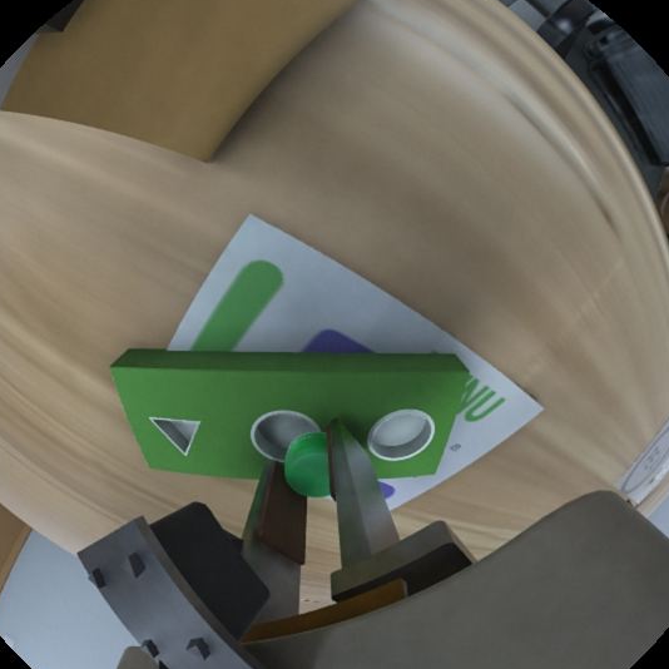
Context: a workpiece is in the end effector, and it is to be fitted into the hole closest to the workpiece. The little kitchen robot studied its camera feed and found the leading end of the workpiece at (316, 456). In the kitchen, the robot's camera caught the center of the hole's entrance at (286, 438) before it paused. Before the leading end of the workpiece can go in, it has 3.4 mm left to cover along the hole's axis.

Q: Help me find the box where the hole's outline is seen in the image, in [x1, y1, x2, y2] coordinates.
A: [254, 413, 318, 460]
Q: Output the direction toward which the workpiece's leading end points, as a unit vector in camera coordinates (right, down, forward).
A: [-0.06, -0.28, 0.96]
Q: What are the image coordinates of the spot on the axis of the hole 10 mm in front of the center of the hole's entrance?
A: (284, 453)
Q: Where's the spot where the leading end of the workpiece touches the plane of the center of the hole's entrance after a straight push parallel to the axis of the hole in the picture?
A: (316, 451)
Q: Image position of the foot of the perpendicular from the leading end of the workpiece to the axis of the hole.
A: (285, 443)
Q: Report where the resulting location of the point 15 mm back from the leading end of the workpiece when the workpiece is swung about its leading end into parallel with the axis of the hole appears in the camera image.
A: (317, 480)
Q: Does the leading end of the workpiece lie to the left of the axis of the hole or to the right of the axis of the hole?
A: right
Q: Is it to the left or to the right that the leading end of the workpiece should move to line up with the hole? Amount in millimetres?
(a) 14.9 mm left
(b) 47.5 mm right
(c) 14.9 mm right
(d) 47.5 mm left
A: a
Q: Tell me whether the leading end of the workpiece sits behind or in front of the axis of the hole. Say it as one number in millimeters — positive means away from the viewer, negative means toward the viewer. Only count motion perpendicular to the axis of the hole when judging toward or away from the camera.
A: +8.0
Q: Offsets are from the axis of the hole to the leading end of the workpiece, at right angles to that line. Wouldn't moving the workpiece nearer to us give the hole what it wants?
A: Yes
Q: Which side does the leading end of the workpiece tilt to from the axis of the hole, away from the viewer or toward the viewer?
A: away
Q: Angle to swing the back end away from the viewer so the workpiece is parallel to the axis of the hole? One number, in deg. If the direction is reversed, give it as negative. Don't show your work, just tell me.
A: +10
